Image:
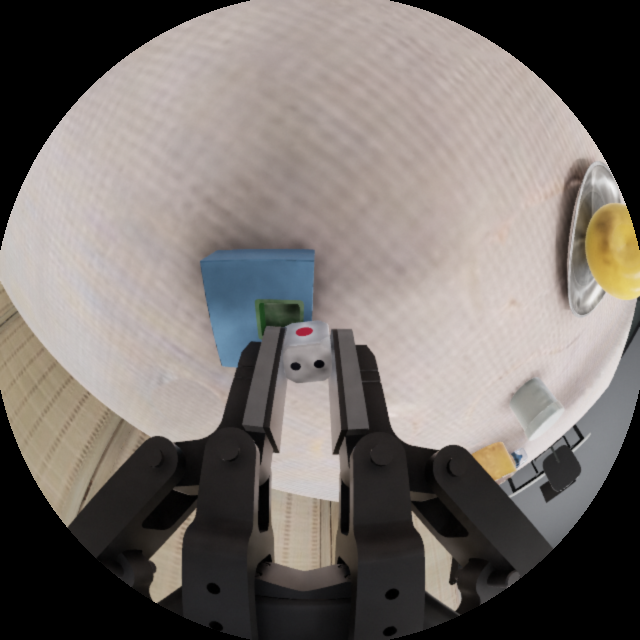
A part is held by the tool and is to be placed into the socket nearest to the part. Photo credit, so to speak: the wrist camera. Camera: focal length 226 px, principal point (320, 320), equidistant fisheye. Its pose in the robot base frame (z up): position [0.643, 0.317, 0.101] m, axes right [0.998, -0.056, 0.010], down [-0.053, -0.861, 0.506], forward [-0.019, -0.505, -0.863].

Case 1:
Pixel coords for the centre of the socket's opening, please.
(279, 321)
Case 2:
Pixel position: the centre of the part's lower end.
(308, 339)
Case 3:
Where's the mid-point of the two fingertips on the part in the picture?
(308, 360)
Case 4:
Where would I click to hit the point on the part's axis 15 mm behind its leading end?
(307, 364)
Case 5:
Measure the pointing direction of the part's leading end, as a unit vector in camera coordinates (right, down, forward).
[-0.03, -0.46, 0.89]
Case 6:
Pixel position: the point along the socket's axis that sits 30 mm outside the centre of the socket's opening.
(266, 369)
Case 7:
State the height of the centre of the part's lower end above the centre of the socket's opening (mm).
13 mm
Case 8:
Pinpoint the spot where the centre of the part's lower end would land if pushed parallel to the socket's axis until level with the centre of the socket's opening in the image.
(309, 322)
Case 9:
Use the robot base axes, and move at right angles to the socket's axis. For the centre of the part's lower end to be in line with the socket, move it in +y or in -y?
+y
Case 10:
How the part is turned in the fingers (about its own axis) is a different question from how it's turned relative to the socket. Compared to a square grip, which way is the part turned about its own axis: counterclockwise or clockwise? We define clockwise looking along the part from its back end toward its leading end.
counterclockwise
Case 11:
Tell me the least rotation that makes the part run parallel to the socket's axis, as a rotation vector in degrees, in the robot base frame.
[3, -1, 0]
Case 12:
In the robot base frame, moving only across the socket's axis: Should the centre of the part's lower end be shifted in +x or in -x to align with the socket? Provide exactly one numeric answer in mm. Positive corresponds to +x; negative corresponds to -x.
-13
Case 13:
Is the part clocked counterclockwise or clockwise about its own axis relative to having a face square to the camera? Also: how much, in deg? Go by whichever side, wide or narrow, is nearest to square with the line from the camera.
counterclockwise, 9°
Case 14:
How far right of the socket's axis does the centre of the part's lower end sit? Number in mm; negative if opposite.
12
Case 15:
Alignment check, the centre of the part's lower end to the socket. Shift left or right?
left
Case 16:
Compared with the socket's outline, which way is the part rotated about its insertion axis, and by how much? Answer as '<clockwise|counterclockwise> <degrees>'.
counterclockwise 9
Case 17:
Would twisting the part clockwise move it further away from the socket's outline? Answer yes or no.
No
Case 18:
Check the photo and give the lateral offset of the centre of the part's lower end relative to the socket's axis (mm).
13 mm
